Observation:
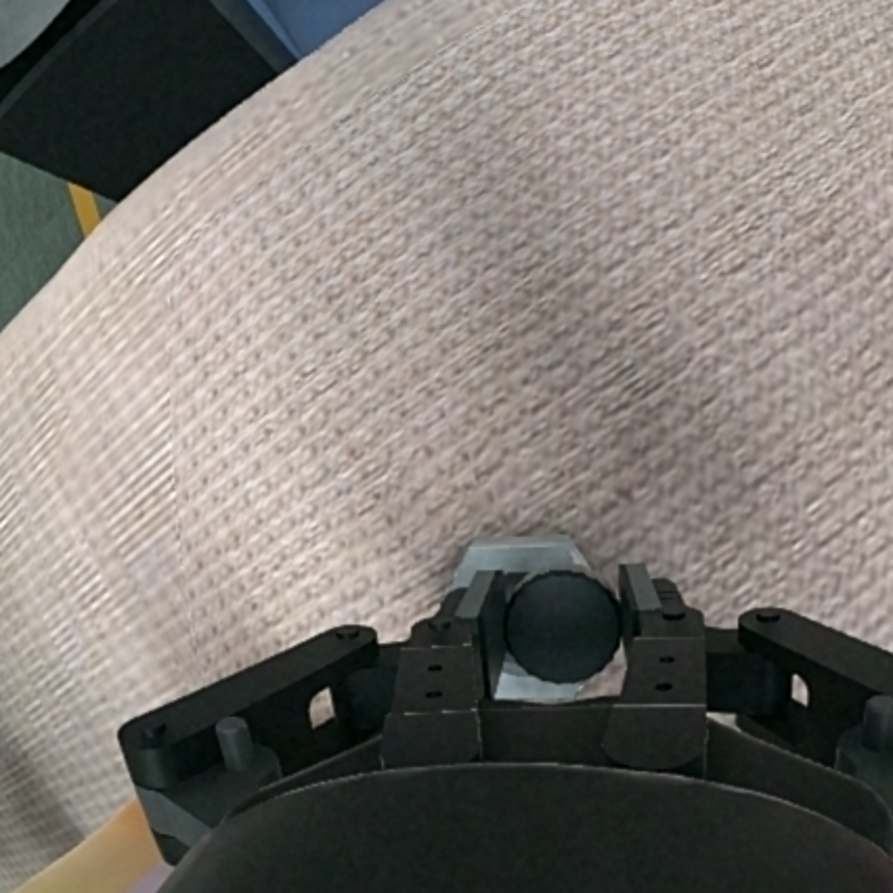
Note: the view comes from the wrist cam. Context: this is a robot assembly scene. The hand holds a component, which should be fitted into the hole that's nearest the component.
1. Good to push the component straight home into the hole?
Not yet. Tilt the component's rear end 7 deg away from the camera, pivoting on its leading end. Shift the component 11.2 mm left and 11.3 mm away from the camera. Then slide it straight in.
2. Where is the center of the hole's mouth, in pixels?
[522, 625]
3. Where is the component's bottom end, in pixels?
[564, 617]
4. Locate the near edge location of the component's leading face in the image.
[576, 562]
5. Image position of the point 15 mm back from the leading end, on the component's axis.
[562, 629]
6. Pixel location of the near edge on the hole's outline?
[533, 573]
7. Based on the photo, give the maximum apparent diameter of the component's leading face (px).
115 px
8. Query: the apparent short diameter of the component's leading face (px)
109 px
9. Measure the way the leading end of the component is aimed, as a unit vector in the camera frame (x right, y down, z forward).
[0.03, 0.17, 0.99]
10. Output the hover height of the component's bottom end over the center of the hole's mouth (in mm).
16.8 mm
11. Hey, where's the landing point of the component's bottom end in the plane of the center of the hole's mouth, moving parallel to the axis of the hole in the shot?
[566, 599]
